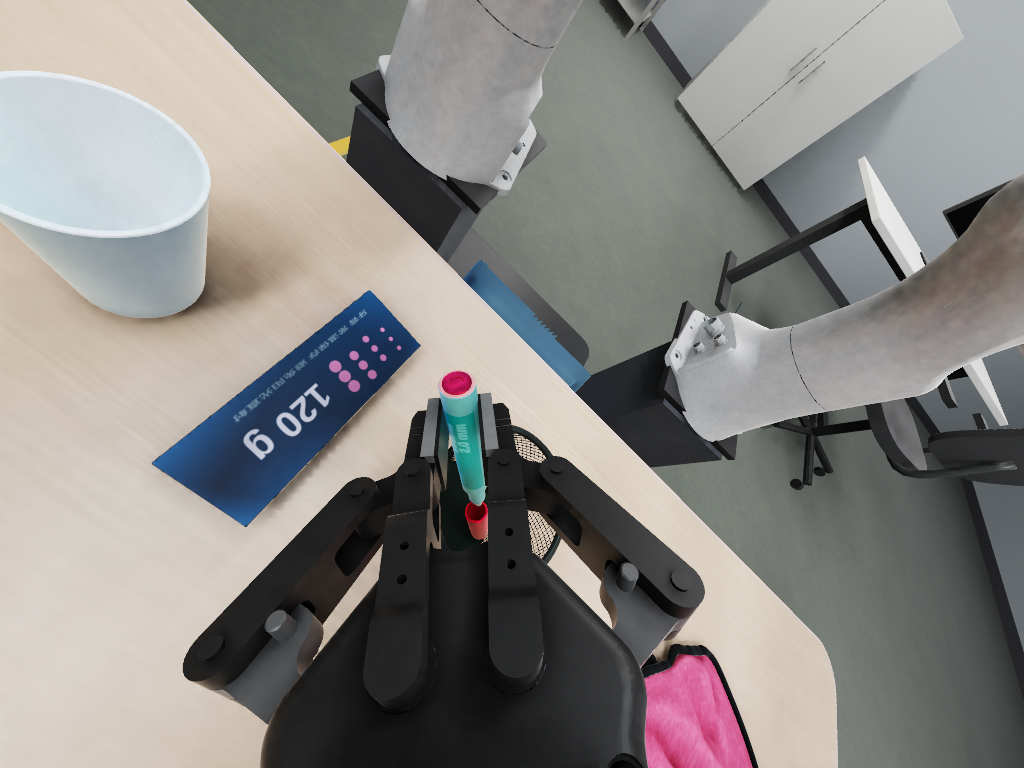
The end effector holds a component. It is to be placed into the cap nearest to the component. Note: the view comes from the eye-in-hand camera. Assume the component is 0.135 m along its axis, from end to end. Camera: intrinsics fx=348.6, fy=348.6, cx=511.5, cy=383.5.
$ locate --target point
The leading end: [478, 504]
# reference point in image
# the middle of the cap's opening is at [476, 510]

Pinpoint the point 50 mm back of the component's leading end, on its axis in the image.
[473, 472]
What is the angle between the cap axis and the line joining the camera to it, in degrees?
21°
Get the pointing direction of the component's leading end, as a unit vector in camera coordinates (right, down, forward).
[0.00, 0.64, 0.77]
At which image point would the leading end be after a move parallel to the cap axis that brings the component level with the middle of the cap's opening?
[479, 507]
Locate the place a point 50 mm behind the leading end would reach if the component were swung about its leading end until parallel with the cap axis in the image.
[473, 472]
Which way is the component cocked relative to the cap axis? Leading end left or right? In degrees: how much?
Right, 1°
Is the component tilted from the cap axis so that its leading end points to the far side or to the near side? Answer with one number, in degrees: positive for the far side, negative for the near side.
0
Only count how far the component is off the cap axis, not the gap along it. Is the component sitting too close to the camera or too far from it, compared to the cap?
Too far
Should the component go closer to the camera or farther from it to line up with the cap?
Closer
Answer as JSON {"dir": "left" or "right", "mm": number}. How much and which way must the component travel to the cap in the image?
{"dir": "left", "mm": 3}
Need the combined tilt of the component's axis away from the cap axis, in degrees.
1°
